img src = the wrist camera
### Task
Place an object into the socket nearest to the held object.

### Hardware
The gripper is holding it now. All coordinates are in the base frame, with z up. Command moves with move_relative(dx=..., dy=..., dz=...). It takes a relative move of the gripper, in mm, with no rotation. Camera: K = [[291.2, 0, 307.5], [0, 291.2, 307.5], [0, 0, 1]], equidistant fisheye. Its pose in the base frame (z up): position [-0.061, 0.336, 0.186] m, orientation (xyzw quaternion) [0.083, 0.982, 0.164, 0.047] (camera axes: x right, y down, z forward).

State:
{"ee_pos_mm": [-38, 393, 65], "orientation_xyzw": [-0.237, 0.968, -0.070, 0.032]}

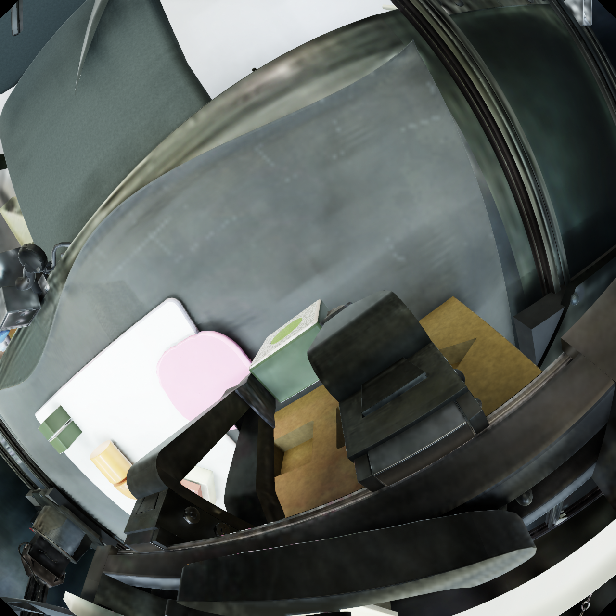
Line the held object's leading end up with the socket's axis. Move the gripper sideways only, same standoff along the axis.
move_relative(dx=1, dy=0, dz=-9)
